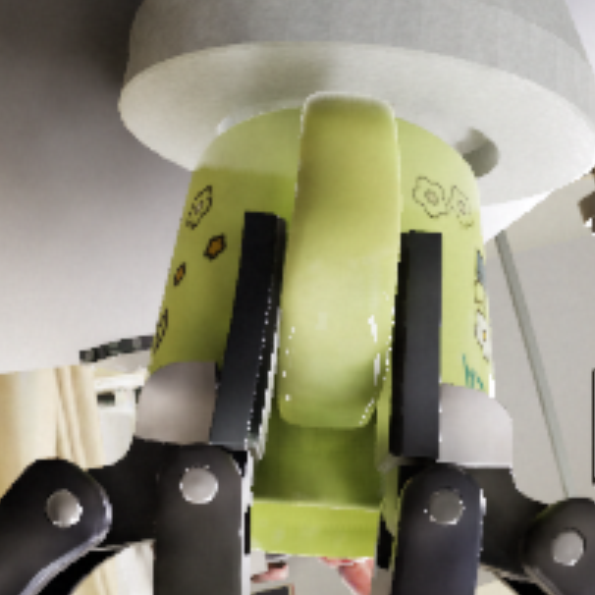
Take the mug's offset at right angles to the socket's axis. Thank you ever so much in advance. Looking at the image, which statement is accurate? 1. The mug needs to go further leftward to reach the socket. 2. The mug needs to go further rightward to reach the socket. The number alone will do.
2
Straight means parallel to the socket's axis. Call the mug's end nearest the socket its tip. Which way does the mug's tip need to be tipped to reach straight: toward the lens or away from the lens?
Toward the lens, by 21°.
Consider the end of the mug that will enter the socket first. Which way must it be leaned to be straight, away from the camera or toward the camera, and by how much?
Toward the camera, 21°
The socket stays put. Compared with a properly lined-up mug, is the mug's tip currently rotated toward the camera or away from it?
The tip is rotated 21° away from the camera.
